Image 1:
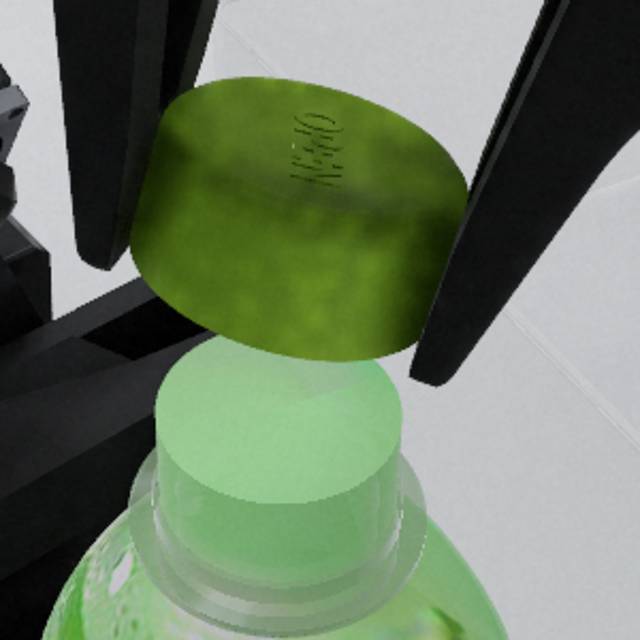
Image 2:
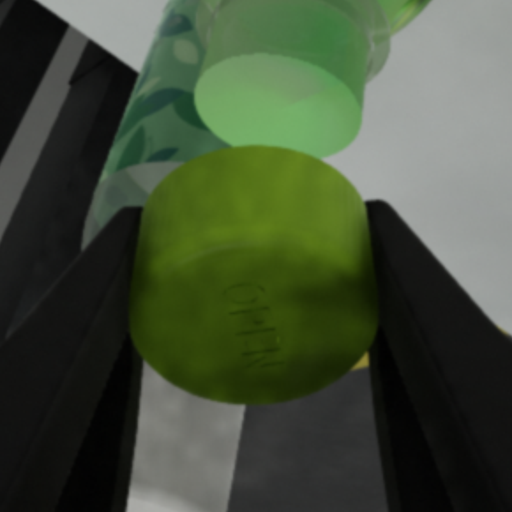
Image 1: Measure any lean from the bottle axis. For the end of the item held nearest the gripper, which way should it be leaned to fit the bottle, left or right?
left
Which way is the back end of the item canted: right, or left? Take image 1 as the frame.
It's canted right.
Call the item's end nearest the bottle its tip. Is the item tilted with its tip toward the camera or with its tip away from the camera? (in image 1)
It's tilted 10.3° with its tip toward the camera.
